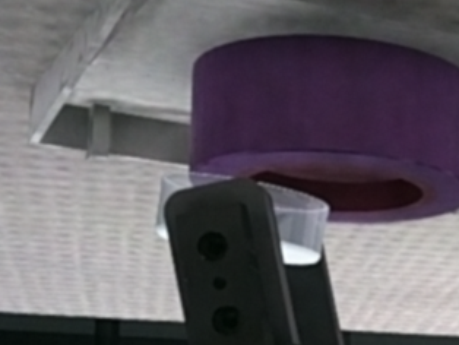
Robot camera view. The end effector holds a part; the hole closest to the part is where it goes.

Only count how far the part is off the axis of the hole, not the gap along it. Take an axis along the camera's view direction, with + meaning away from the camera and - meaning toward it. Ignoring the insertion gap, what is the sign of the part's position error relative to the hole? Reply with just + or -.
-
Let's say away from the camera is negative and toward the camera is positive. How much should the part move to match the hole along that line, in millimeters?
-18.6 mm
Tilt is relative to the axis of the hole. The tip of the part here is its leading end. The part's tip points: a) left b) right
b
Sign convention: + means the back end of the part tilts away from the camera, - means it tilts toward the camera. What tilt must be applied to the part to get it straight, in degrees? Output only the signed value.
-5.8
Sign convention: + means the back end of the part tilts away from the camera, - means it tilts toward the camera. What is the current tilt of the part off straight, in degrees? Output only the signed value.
+5.8
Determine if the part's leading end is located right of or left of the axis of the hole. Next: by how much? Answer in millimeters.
20.1 mm left
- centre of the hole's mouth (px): [334, 190]
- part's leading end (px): [246, 192]
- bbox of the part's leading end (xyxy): [162, 172, 329, 211]
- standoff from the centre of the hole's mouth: 6.6 mm
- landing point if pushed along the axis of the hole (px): [247, 164]
